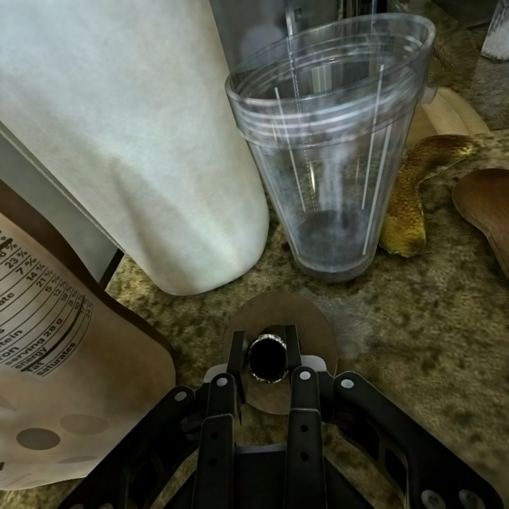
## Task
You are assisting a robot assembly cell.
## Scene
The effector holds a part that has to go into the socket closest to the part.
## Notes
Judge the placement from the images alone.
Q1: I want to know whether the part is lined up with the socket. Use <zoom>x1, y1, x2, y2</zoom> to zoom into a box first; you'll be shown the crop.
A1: <zoom>210, 290, 340, 420</zoom>
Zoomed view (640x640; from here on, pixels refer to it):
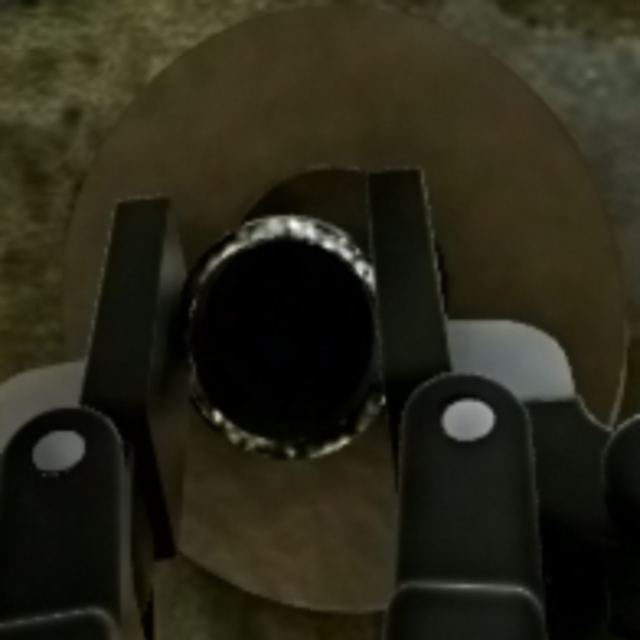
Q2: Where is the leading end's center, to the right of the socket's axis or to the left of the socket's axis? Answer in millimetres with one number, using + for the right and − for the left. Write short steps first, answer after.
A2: Leading end at (289,326), socket at (327,285)
Gap along the axis ≈ 10.9 mm
Pushed straight in, it lands at (305,325)
Its miss has a component of 22.7 px to the left
Scale that way ≈ 7.04 px/mm
Offset = 22.7 / 7.04 = 3.2 mm
Final answer: -3.2
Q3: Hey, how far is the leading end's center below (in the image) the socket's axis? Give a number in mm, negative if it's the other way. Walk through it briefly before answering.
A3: Leading end at (289,326), socket at (327,285)
Gap along the axis ≈ 10.9 mm
Pushed straight in, it lands at (305,325)
Its miss has a component of 39.8 px toward the bottom of the picture
Scale that way ≈ 7.63 px/mm
Offset = 39.8 / 7.63 = 5.2 mm
Final answer: 5.2
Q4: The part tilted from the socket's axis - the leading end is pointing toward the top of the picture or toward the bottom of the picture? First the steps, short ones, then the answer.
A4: Leading end at (289,326)
10 mm back along its center line: (284,336)
If it were straight, that would be at (273,327)
The difference has a component of 8.7 px toward the bottom of the picture
At about 8.61 px/mm, that's 8.7 / 8.61 = 1.0 mm
Its tail end leans asin(1.0 / 10) = 6° that way, so its leading end points toward the top of the picture
Final answer: Up
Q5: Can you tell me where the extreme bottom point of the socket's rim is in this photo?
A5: (331,415)
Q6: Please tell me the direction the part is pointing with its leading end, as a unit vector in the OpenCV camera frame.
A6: [0.11, 0.25, 0.96]
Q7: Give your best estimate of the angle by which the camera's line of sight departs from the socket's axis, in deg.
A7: 10
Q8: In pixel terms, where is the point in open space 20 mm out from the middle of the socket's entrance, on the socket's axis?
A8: (298,283)
